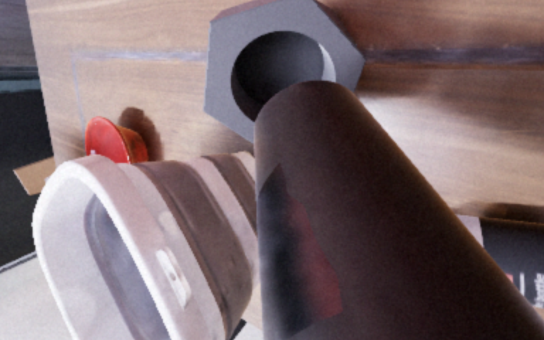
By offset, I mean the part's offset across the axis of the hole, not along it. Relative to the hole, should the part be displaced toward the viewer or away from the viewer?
Toward the viewer
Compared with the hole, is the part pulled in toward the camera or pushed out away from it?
Pushed out
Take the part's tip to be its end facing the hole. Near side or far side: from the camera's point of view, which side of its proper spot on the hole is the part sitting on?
Far side
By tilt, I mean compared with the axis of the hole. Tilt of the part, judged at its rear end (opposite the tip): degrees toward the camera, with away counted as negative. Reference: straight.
-10°
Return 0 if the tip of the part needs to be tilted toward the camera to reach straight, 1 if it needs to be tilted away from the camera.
1
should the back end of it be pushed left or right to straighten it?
left
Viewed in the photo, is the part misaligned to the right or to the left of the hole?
Right
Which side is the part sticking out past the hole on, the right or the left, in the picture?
right
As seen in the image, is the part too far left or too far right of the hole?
Too far right
